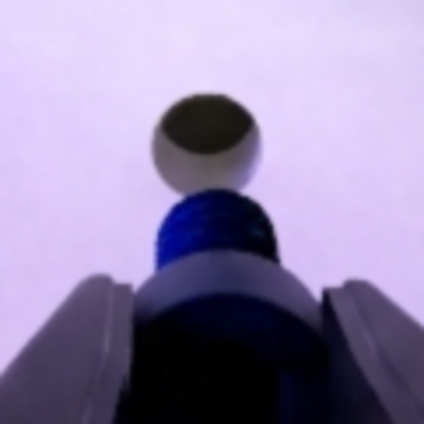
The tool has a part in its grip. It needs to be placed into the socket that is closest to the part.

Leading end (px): (216, 243)
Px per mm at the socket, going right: 12.2

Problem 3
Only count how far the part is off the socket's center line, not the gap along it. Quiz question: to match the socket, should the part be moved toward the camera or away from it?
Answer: Away from it
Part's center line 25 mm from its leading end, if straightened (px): (224, 381)
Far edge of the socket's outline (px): (211, 200)
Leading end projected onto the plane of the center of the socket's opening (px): (209, 128)
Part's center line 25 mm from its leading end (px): (220, 383)
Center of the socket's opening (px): (208, 147)

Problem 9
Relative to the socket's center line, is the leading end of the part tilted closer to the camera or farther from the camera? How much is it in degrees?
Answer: Closer, 0.2 degrees
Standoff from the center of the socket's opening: 30 mm
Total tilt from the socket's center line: 0.6 degrees
